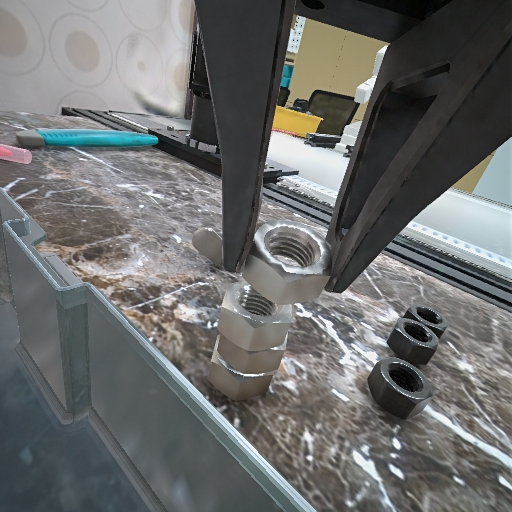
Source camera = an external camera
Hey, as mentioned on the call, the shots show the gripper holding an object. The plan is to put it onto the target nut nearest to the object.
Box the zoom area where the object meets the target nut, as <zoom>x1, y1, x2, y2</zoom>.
<zoom>210, 180, 380, 350</zoom>
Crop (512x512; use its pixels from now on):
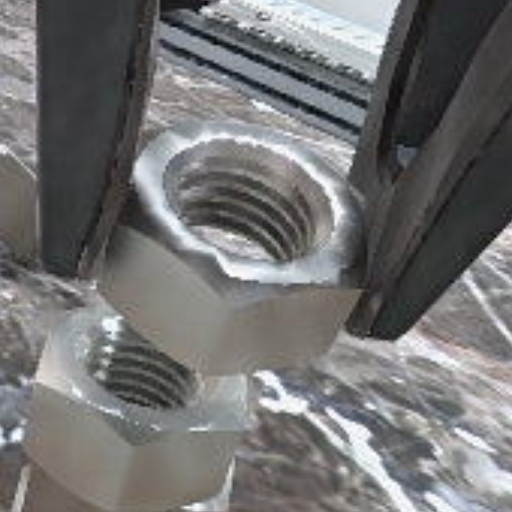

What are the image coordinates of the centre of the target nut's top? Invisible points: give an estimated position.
(148, 360)

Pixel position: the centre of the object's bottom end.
(215, 283)

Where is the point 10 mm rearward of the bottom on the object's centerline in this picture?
(243, 214)

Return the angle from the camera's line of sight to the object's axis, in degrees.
46°

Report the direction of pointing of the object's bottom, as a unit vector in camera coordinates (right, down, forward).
[-0.21, 0.71, 0.68]

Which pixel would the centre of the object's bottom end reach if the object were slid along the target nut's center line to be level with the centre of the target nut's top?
(182, 390)

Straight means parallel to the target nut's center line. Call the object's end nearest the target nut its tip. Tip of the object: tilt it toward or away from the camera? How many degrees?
Toward, 15°

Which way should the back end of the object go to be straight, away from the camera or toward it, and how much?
Away from the camera, 15 degrees.

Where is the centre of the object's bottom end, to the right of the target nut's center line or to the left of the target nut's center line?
Right

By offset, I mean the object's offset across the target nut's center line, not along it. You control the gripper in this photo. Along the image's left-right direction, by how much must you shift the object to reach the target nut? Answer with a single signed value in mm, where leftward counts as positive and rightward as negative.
+4.7 mm

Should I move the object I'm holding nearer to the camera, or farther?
I should move it farther.
